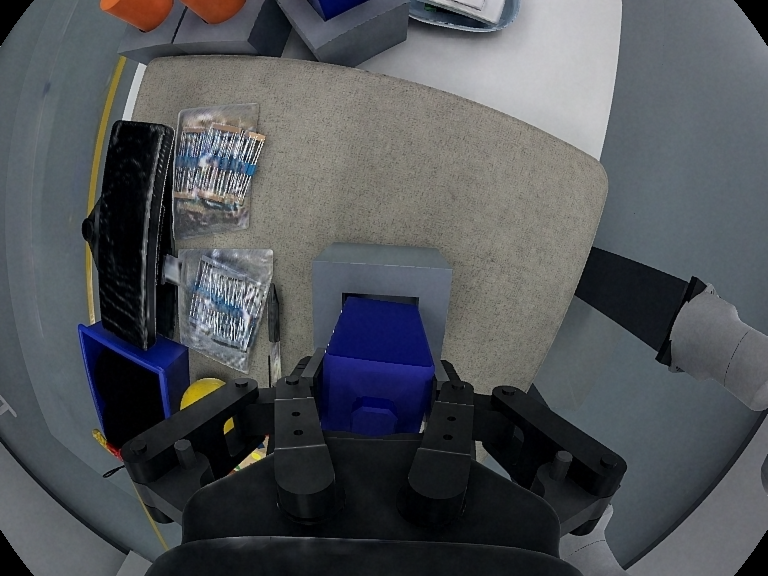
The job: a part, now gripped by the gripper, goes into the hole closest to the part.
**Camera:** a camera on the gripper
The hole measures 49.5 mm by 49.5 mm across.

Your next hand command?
Twist the part 4.4 degrees counterclockwise, as seen from its tail end. Then guide it straight in.

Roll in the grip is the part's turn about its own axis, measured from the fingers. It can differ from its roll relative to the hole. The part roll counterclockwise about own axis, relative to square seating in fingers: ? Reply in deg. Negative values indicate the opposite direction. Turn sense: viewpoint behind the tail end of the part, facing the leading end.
-5.9
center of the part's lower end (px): [378, 332]
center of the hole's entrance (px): [378, 330]
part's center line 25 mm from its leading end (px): [377, 350]
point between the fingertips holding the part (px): [376, 371]
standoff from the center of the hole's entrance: 5.7 mm
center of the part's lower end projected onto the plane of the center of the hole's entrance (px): [378, 329]
